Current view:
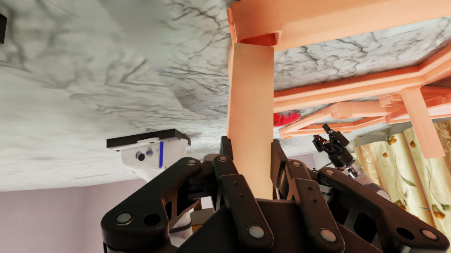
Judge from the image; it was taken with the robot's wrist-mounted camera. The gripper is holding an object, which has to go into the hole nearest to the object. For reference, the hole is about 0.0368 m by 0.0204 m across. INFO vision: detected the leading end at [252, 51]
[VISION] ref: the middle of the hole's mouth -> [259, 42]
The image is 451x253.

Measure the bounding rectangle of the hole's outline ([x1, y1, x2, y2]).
[238, 31, 280, 52]

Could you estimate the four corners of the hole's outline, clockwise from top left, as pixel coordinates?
[238, 40], [280, 31], [278, 44], [240, 52]

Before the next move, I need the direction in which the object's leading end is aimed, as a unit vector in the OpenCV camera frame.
[0.07, -0.96, 0.25]

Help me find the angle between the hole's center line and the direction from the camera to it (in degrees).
56°

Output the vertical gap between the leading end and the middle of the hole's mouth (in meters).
0.0096 m

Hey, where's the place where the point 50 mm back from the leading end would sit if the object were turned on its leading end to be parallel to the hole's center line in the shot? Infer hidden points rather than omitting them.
[261, 102]

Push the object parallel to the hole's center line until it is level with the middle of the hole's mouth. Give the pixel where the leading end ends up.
[250, 42]

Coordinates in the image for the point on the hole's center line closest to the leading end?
[260, 51]

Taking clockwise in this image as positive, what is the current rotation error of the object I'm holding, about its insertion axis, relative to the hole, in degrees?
+14°

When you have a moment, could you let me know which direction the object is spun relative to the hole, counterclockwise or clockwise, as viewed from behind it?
Clockwise

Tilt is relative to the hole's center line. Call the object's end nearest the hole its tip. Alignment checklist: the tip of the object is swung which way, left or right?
right

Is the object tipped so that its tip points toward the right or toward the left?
Its tip points toward the right.

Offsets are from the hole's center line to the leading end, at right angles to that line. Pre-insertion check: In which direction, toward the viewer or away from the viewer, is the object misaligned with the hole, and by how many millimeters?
Toward the viewer, 3.9 mm

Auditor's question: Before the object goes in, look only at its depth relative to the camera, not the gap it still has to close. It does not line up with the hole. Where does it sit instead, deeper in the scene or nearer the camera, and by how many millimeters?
Nearer the camera, 3.9 mm

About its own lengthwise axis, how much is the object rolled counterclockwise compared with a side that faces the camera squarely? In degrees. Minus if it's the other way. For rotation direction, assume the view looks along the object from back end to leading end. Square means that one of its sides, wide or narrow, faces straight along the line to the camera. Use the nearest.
-10

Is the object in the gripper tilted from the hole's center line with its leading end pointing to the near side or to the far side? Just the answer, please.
far side

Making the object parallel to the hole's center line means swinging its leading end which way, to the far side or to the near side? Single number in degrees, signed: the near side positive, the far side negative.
4
